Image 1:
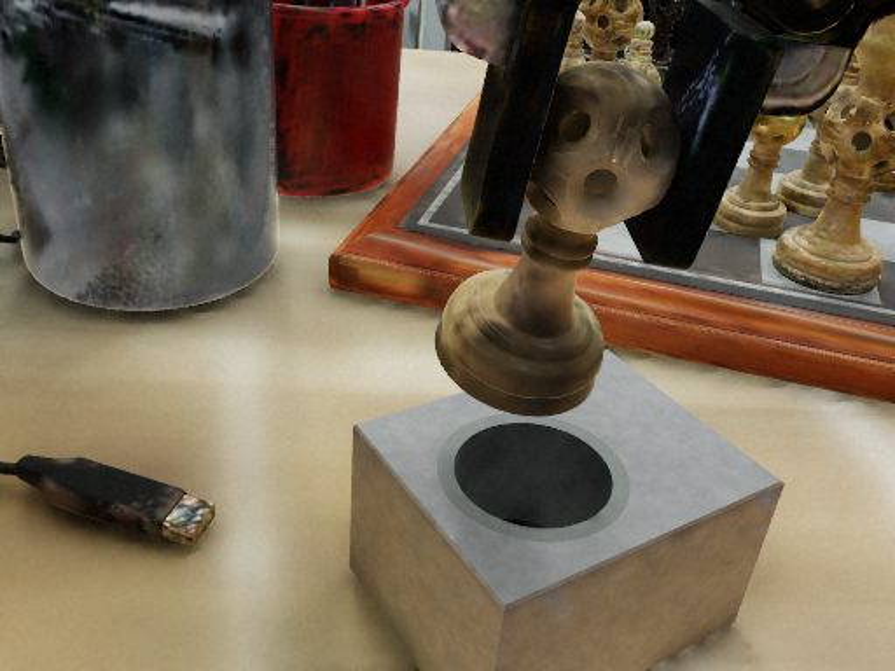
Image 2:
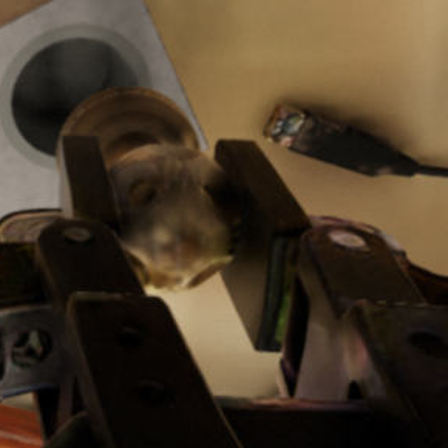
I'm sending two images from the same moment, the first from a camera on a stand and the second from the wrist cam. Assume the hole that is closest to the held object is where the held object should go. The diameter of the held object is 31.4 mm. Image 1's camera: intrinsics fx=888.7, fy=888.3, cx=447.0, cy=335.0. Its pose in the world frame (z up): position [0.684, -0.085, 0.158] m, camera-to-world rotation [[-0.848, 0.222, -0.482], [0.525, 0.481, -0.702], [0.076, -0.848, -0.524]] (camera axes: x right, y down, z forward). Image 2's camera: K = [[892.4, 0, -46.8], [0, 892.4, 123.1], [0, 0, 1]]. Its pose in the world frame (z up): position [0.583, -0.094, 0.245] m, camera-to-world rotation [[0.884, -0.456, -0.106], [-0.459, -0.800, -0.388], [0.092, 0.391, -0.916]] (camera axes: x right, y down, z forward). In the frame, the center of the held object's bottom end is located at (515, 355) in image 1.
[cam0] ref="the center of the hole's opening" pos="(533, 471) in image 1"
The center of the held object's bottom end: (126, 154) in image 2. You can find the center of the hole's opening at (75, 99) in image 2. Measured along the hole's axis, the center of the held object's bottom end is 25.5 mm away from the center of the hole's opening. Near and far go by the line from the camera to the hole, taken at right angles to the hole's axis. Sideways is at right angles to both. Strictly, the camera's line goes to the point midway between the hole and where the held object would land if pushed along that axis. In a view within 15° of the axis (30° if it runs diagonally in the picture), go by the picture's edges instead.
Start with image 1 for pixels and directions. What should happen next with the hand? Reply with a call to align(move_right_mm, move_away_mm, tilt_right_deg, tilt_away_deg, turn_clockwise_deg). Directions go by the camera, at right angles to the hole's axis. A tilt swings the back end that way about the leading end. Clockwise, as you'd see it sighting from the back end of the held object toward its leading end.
align(6.8, -1.9, -10, 9, 0)
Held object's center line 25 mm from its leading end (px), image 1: (554, 252)
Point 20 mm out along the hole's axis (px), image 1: (546, 390)
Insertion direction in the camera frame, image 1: [-0.08, 0.85, 0.52]
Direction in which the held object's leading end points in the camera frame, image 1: [-0.22, 0.72, 0.66]
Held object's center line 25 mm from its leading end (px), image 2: (144, 186)
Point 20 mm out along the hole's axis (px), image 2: (94, 132)
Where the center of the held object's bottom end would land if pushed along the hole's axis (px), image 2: (98, 111)
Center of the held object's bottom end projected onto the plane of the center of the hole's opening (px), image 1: (500, 460)

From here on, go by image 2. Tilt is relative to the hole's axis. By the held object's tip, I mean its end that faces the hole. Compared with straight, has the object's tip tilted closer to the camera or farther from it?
Farther from the camera.

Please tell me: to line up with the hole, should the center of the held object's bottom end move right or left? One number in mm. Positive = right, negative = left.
-3.4

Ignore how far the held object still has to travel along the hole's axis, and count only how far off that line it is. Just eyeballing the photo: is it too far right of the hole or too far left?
It's too far right.
